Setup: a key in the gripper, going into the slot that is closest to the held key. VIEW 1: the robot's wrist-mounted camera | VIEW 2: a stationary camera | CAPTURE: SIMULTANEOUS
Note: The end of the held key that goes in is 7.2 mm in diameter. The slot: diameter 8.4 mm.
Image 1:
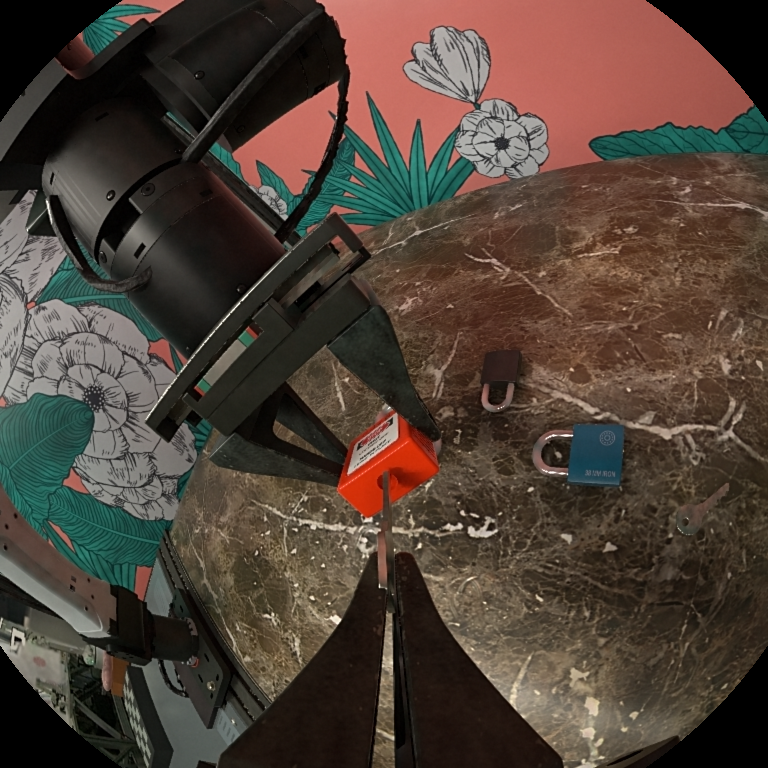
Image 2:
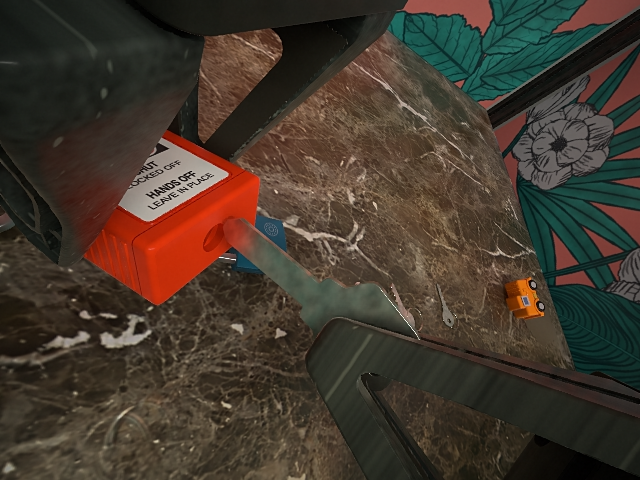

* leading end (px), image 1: [386, 473]
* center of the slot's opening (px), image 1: [387, 482]
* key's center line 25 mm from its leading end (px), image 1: [387, 521]
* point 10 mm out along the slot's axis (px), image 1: [386, 496]
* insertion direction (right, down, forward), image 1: [0.03, -0.26, 0.97]
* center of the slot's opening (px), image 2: [214, 237]
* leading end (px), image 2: [226, 222]
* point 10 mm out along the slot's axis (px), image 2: [245, 255]
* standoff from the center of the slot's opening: 1.3 mm
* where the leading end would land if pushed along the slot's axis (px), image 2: [222, 220]
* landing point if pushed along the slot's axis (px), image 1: [387, 471]

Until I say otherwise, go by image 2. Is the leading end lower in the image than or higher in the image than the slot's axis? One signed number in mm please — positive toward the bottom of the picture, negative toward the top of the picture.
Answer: -4.9

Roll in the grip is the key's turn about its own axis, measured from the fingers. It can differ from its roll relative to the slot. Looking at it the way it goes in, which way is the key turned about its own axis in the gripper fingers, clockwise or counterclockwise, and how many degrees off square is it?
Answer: 10.6° counterclockwise

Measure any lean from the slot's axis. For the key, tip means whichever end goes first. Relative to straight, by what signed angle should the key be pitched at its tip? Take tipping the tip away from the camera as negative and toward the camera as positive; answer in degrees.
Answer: -3.0°

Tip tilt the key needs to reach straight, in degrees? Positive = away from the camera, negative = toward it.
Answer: +3.0°

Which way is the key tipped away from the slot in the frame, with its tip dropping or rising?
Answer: rising
